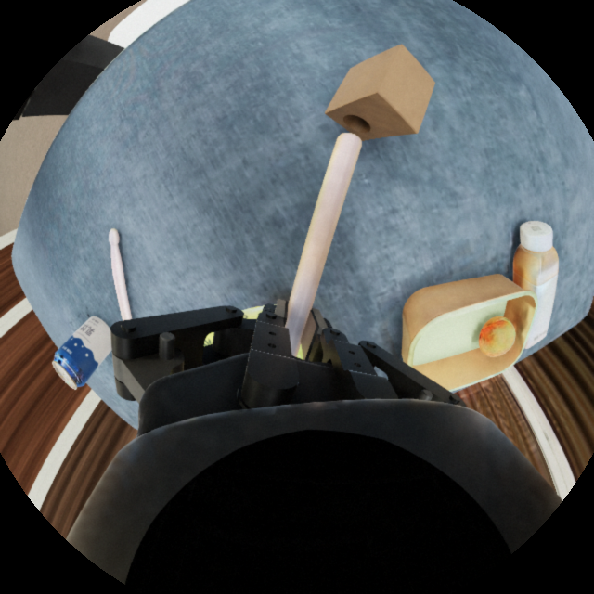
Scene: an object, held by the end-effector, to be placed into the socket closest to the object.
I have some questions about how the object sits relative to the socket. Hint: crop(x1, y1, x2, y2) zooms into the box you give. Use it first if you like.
crop(270, 80, 410, 220)
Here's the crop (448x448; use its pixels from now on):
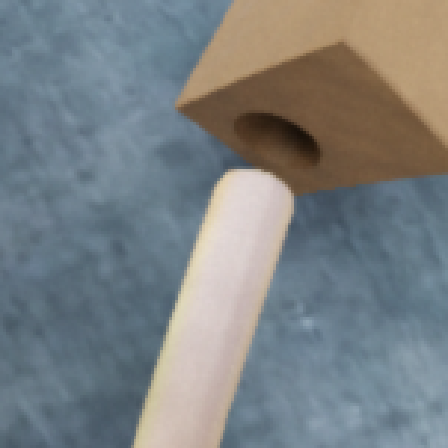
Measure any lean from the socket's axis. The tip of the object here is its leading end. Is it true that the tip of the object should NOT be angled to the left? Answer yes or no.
yes
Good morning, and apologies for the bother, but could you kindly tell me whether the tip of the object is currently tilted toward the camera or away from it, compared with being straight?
Toward
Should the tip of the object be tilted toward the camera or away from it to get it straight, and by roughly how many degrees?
Away from the camera, 4°
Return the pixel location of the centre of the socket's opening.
(277, 141)
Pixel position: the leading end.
(259, 180)
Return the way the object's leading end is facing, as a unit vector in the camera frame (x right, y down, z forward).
[0.28, -0.91, -0.30]
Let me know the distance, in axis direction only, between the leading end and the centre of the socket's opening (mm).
8 mm
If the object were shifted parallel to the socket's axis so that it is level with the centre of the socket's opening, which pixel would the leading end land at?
(274, 149)
